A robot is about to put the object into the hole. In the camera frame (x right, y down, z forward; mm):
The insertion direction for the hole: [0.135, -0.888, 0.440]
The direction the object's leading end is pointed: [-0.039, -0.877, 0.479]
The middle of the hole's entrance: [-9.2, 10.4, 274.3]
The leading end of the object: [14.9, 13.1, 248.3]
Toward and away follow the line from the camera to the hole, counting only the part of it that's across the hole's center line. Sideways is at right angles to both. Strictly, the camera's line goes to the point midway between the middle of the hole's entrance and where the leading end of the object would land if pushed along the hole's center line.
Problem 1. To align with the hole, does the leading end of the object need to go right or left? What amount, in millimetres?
24.7 mm left
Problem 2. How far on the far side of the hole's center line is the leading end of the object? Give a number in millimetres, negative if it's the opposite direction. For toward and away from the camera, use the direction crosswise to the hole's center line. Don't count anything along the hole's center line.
-23.2
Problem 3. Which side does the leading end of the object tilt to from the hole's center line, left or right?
left
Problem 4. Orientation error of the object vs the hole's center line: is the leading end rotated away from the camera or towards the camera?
away
